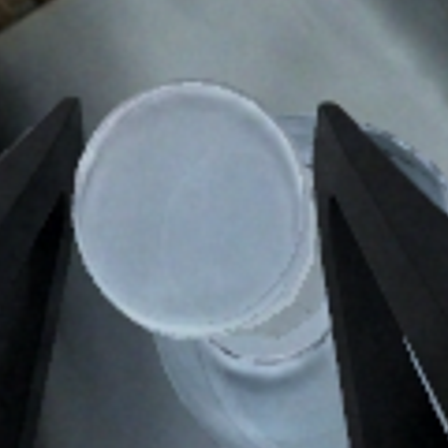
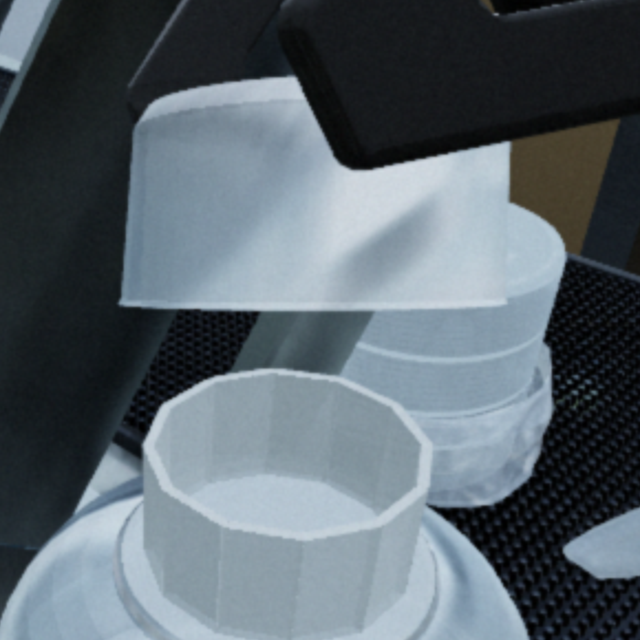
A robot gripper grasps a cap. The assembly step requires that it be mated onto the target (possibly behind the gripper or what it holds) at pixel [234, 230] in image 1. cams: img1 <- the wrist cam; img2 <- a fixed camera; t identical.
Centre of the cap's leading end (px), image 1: (195, 207)
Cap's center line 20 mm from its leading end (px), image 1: (198, 193)
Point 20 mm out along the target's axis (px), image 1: (197, 205)
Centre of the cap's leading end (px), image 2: (306, 302)
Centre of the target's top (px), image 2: (287, 444)
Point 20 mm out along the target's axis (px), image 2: (302, 301)
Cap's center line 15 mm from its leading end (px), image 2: (311, 161)
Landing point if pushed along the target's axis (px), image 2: (290, 446)
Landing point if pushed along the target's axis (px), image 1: (232, 231)
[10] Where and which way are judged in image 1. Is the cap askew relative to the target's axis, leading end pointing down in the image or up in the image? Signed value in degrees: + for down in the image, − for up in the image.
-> -9
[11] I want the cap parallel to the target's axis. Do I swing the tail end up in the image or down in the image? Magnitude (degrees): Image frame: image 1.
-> Up, 9°
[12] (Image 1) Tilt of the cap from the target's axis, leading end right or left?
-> Left
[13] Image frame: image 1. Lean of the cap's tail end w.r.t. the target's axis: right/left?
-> Right
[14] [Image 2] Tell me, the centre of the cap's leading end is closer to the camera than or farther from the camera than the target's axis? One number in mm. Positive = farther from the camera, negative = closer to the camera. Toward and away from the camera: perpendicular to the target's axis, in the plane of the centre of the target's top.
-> -0.3
